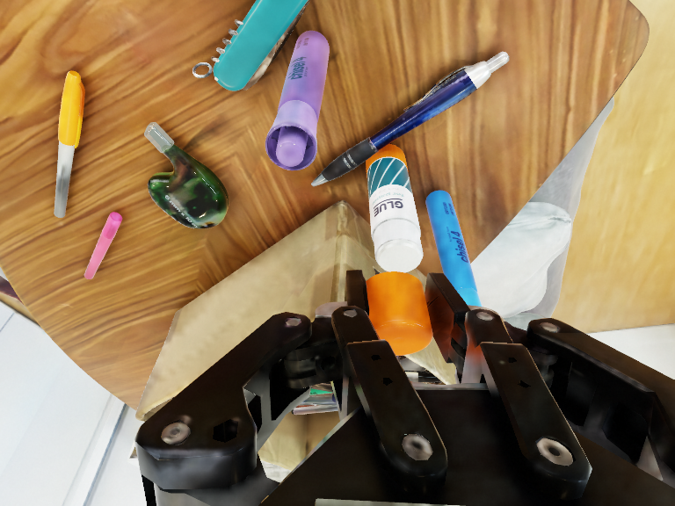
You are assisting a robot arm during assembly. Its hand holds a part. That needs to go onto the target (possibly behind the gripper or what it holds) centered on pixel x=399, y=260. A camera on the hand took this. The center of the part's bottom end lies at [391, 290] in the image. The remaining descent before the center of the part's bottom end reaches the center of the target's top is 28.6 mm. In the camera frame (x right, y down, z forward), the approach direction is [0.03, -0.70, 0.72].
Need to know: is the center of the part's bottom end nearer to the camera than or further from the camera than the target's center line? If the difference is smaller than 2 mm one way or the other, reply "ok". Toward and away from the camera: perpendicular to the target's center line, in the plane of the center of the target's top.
Nearer
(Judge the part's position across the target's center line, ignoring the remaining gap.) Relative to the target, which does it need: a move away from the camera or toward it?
away
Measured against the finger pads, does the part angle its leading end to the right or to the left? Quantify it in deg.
0°
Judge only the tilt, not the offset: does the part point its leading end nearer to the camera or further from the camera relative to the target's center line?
Nearer
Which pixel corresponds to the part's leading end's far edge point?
[394, 308]
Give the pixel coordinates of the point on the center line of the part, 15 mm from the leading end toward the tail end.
[394, 319]
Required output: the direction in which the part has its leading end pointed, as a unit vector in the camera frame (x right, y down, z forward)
[0.01, -0.73, 0.68]
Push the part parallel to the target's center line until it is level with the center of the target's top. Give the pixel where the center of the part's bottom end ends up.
[387, 246]
